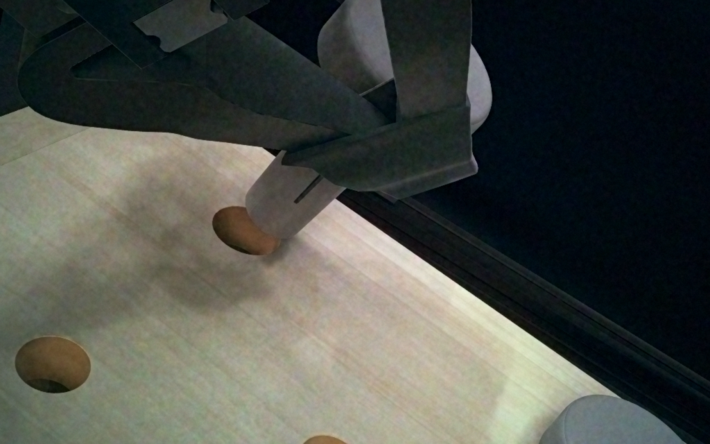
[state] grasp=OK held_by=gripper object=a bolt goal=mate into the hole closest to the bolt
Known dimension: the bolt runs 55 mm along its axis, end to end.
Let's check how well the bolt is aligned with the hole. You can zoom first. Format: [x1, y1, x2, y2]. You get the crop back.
[150, 140, 360, 350]
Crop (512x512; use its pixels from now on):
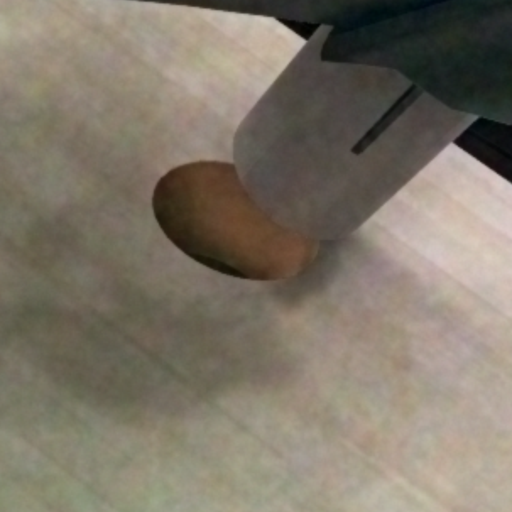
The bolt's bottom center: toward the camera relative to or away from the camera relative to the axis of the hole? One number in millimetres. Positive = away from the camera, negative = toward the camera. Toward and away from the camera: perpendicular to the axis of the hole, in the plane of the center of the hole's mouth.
+1
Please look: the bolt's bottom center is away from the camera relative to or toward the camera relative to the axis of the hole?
Away
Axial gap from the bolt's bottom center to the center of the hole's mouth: 7 mm
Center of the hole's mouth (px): [237, 218]
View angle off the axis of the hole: 51.8°
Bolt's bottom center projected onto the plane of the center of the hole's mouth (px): [277, 227]
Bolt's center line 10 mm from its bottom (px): [357, 113]
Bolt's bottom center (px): [300, 174]
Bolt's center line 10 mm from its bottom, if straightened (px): [336, 90]
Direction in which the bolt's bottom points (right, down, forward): [-0.56, 0.52, 0.64]
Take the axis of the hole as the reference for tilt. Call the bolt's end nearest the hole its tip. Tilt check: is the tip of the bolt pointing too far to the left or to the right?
left
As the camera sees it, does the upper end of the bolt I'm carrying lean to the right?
Yes
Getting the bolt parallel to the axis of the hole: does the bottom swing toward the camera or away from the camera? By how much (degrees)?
Toward, 8.6°
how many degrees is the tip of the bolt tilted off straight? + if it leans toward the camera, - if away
-8.6°
